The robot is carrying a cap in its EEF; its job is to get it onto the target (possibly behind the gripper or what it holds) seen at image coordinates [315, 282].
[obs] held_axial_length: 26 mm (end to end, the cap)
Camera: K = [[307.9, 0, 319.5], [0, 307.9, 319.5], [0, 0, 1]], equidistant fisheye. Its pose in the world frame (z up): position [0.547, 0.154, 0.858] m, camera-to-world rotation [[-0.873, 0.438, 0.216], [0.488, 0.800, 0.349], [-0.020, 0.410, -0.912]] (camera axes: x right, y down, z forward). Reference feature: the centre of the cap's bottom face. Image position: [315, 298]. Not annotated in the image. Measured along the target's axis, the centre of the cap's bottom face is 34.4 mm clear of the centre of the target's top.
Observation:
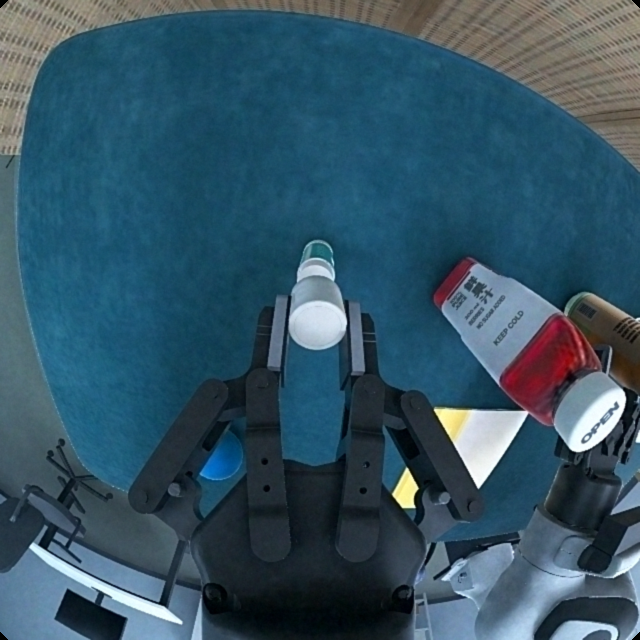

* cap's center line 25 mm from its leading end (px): [317, 325]
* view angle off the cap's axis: 28°
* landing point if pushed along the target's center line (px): [317, 278]
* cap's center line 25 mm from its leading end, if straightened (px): [314, 318]
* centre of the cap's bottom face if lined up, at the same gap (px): [312, 303]
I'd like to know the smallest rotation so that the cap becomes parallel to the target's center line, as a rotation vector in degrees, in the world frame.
[9, -1, 0]
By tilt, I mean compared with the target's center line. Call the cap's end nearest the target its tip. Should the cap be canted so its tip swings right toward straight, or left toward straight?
Right
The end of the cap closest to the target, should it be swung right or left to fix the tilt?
It should be swung right.
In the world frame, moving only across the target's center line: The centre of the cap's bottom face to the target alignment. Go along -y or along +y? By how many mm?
+y, 1.7 mm
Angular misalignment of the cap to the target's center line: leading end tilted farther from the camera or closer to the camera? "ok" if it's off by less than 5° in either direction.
closer
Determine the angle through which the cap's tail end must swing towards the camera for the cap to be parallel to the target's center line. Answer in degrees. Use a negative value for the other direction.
8
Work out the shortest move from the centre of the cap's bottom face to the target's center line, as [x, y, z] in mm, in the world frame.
[2.6, 1.7, 0.0]
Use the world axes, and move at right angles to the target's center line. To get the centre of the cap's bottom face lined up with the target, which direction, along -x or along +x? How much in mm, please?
+x, 2.6 mm
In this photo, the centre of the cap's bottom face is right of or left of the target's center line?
right
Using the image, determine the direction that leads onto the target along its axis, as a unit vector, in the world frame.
[0.00, 0.00, -1.00]
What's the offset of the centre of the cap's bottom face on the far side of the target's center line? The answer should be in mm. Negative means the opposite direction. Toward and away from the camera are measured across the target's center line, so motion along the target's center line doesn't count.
-2.9
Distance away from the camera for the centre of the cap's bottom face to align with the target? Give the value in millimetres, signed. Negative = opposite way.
2.9
